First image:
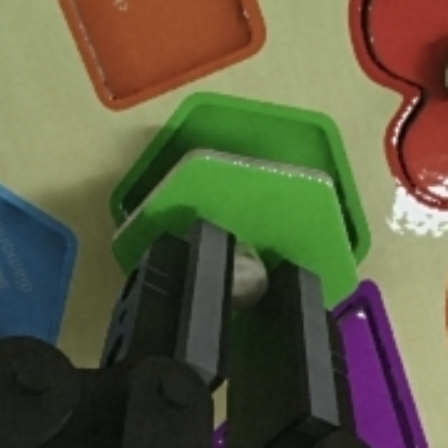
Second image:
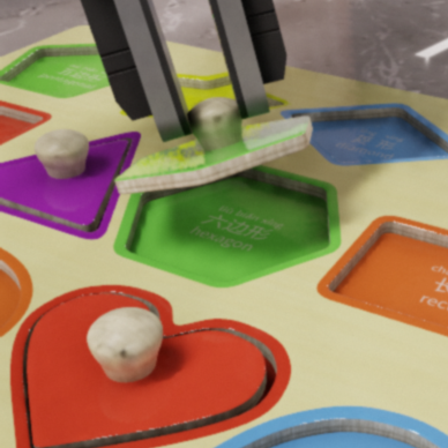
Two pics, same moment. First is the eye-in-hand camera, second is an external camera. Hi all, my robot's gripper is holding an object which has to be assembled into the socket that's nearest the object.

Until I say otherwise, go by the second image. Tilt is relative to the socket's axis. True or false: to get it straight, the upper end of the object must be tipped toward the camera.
True
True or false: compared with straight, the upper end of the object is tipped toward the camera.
False
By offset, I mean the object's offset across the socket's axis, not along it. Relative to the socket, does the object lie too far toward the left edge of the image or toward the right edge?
It lies too far toward the left edge.
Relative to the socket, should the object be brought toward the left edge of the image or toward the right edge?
It should be brought toward the right edge.
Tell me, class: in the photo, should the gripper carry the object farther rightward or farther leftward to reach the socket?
It should carry it farther rightward.
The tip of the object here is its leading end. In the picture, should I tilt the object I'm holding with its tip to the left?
Yes
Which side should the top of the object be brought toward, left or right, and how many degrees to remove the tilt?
Right, 12°
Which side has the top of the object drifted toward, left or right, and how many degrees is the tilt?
Left, 12°
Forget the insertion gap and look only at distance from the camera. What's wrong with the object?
Too far from the camera.
